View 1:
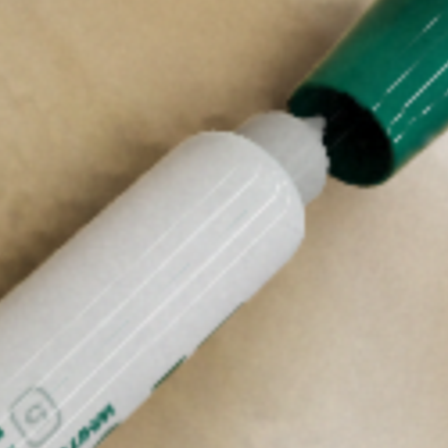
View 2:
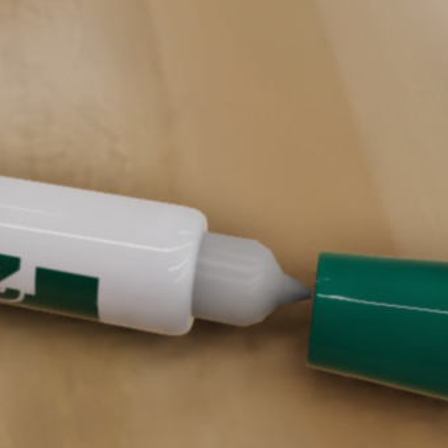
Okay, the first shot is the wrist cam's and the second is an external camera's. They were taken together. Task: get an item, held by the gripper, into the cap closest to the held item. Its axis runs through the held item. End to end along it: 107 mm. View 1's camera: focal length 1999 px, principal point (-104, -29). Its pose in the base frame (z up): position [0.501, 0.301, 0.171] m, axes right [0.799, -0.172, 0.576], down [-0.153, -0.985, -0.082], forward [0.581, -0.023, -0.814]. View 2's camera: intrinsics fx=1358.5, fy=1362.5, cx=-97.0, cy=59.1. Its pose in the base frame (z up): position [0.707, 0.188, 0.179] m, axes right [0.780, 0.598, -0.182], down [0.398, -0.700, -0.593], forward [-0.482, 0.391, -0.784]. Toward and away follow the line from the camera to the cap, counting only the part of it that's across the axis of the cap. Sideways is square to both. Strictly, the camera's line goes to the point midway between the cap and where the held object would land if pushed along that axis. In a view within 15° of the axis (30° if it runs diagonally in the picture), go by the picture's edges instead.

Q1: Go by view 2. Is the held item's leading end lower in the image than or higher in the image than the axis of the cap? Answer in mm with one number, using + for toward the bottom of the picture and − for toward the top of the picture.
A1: -2

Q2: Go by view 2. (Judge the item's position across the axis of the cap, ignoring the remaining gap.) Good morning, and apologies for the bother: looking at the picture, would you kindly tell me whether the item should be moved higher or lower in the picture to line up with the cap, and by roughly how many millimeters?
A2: Lower, by 2 mm

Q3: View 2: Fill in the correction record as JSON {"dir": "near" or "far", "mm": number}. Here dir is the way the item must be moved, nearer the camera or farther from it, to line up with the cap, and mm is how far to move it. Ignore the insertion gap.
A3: {"dir": "near", "mm": 2}

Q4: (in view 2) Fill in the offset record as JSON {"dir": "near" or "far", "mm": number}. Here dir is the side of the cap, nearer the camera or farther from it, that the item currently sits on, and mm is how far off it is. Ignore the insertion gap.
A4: {"dir": "far", "mm": 2}

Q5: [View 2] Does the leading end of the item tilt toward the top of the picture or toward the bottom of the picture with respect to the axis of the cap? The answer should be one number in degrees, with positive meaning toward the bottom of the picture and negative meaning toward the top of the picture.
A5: 1
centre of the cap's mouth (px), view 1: (339, 136)
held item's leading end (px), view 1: (322, 119)
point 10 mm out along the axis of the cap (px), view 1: (290, 184)
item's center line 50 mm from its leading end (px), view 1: (47, 373)
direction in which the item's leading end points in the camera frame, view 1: [0.68, -0.49, 0.54]
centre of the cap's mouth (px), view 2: (312, 308)
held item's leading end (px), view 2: (311, 294)
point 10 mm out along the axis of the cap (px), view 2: (235, 295)
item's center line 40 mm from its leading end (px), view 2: (21, 242)
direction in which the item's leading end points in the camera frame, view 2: [0.94, 0.13, -0.31]
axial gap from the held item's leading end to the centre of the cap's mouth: 0 mm
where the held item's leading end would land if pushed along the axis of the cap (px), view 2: (314, 294)
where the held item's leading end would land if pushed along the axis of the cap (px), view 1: (323, 118)

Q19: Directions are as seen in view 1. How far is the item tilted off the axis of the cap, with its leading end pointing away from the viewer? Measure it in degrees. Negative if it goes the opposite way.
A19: 1

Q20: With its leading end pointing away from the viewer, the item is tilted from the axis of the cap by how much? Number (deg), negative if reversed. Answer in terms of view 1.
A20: 1
